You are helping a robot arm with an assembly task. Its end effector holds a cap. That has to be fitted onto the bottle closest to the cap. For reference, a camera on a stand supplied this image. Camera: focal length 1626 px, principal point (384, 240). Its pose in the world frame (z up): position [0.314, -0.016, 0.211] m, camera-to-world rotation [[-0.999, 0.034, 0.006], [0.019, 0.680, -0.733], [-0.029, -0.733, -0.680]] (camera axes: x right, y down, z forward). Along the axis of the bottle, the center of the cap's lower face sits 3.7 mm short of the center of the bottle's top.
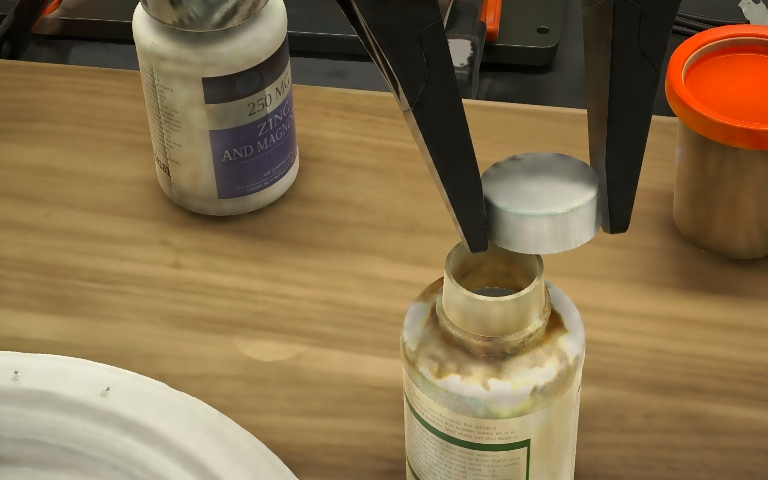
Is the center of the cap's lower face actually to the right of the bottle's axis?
Yes

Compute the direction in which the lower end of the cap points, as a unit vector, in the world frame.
[-0.03, 0.17, -0.99]

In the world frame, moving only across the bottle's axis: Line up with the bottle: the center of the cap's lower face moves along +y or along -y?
+y

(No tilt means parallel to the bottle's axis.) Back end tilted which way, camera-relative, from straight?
Away from the camera.

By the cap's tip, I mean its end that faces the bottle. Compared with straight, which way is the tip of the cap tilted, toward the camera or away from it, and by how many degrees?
Toward the camera, 9.3°

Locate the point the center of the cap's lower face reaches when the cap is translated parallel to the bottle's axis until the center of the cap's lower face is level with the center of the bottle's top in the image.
(539, 234)

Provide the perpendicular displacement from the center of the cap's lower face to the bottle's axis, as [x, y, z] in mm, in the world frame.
[10.7, 9.6, 0.0]

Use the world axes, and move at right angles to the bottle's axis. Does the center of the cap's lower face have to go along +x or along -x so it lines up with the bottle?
+x

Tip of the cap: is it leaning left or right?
Right.

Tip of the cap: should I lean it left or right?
Left.

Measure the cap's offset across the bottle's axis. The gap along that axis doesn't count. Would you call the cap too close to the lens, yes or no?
No

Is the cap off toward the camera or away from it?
away

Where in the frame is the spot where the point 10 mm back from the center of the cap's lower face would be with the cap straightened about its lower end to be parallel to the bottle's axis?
(541, 187)

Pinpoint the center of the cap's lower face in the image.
(539, 222)

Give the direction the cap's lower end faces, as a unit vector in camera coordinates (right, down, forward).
[0.07, 0.83, 0.55]

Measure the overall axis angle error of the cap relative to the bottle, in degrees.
9.7°
